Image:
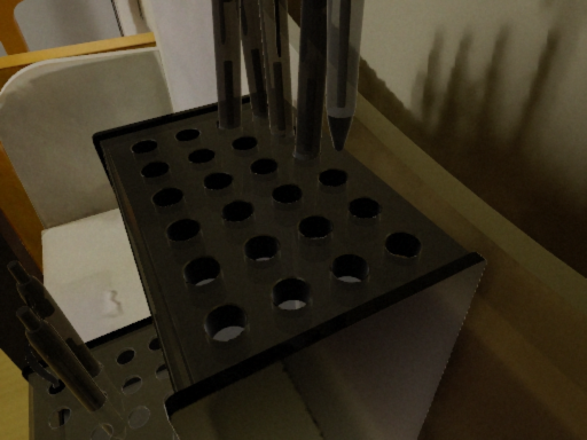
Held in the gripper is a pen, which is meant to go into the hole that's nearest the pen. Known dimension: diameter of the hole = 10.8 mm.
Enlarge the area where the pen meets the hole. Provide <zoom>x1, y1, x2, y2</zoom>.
<zoom>250, 40, 400, 190</zoom>
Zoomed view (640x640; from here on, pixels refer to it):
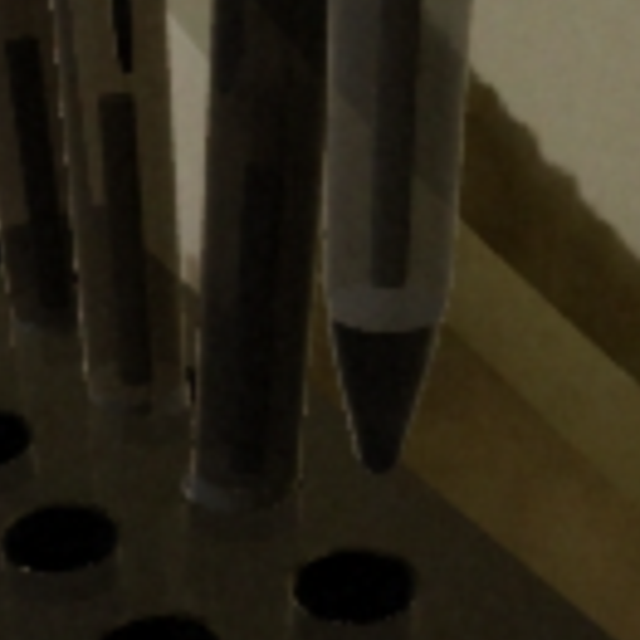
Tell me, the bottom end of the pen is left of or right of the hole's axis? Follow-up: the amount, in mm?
1.7 mm right
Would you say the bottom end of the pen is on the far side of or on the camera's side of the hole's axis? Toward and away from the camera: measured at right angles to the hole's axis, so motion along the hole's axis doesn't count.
far side
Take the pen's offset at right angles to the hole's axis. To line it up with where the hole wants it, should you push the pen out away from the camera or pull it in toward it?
Pull in
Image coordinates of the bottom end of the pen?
x=378, y=467
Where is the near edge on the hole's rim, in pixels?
x=351, y=622
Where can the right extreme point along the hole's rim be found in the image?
x=417, y=587
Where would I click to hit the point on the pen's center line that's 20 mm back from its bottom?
x=388, y=247
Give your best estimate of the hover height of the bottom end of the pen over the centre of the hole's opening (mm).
8.3
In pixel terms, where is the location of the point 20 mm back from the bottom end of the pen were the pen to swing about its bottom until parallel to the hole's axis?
x=389, y=249
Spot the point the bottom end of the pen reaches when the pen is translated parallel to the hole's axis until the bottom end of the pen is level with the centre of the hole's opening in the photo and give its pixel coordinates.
x=374, y=547
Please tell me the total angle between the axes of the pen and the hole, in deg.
1.3
